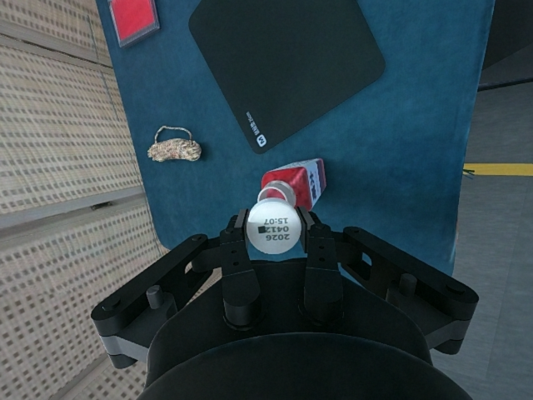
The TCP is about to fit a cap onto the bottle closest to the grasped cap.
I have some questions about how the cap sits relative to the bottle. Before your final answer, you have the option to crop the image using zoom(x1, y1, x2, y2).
zoom(220, 150, 350, 280)
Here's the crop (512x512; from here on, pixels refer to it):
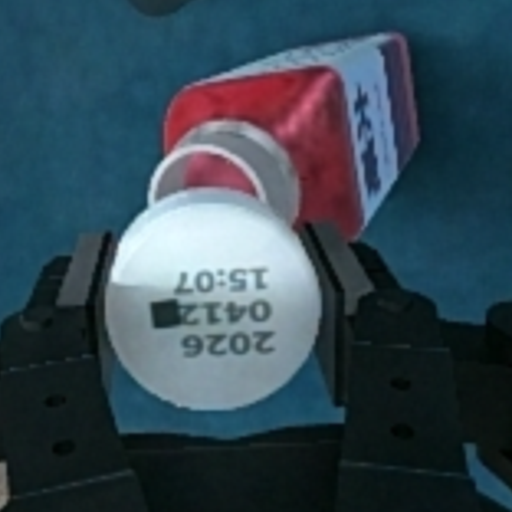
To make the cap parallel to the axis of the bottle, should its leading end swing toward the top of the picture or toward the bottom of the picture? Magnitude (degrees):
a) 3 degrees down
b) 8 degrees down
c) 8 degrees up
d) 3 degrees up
c
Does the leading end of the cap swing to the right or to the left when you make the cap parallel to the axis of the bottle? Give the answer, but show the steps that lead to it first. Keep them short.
Leading end at (209, 284)
10 mm back along its center line: (211, 299)
If it were straight, that would be at (190, 304)
The difference has a component of 20.0 px to the right
At about 4.93 px/mm, that's 20.0 / 4.93 = 4.1 mm
Its tail end leans asin(4.1 / 10) = 24° that way, so its leading end points to the left
Answer: right
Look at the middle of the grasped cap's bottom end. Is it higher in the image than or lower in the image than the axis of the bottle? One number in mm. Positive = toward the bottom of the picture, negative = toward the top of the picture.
1.3
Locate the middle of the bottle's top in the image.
(206, 207)
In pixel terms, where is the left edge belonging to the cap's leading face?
(110, 278)
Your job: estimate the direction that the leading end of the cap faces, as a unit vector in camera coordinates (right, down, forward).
[0.00, -0.17, 0.99]
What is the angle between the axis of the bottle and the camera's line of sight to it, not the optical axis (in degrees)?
28 degrees
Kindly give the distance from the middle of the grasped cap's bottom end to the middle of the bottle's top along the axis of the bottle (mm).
42.0 mm
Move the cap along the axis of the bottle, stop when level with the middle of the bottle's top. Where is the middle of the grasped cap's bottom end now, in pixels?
(273, 222)
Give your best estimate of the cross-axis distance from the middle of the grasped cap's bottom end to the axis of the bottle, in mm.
18.2 mm
